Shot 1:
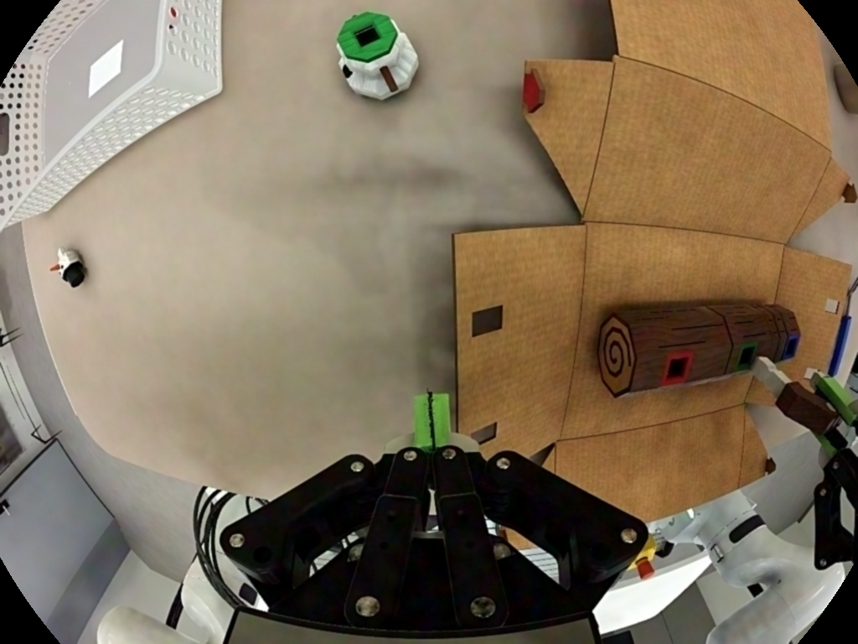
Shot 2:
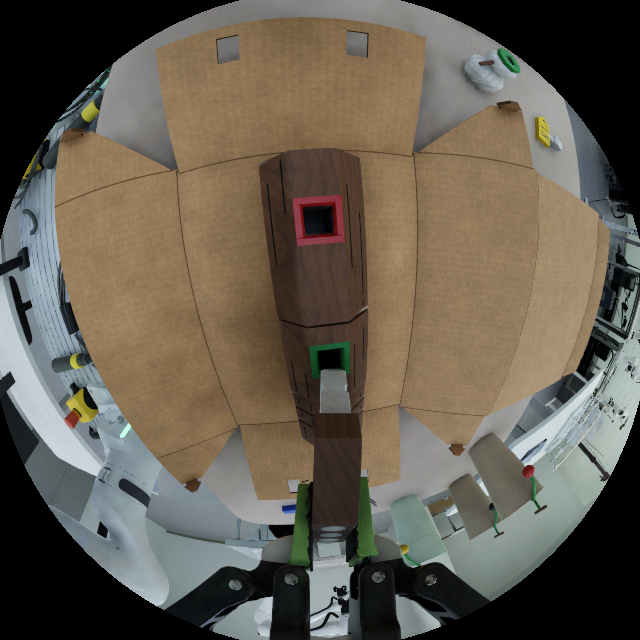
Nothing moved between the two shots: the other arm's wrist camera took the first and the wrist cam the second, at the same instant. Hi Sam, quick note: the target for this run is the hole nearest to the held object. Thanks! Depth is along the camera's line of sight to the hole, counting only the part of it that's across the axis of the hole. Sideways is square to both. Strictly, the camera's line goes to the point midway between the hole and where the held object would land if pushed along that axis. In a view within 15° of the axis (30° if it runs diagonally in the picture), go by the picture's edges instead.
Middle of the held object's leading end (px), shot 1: x=756, y=362
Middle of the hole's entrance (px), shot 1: x=746, y=357
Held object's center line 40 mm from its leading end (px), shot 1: x=791, y=398
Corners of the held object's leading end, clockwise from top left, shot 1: x=755, y=355, x=762, y=355, x=756, y=368, x=749, y=368
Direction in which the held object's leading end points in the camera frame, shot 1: [0.01, -0.48, 0.88]
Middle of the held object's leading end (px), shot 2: x=332, y=375
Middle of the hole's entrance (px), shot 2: x=330, y=361
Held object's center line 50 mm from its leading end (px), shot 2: x=336, y=461
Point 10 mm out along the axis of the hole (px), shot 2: x=333, y=372
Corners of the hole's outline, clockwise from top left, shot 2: x=316, y=351, x=343, y=347, x=343, y=369, x=318, y=373
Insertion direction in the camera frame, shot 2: [-0.12, -0.39, 0.91]
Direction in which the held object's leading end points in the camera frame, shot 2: [0.01, -0.41, 0.91]
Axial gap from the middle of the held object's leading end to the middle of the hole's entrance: 0.0075 m
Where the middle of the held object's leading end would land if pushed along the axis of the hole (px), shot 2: x=329, y=367
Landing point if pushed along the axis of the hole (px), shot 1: x=749, y=357

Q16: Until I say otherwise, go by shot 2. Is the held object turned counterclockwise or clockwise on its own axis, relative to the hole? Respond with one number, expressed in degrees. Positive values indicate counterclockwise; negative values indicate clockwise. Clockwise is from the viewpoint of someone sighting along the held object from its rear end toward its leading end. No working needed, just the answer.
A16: -6

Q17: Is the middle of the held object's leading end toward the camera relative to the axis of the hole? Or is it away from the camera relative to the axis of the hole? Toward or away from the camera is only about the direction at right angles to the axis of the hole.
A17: Away

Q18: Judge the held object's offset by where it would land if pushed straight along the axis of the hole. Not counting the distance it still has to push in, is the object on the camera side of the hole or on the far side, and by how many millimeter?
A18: On the far side, 4.0 mm.

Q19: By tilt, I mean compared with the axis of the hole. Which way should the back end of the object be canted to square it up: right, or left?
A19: It should be canted right.

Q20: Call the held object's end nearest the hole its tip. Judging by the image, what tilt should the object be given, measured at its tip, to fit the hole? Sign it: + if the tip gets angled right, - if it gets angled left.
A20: -7°
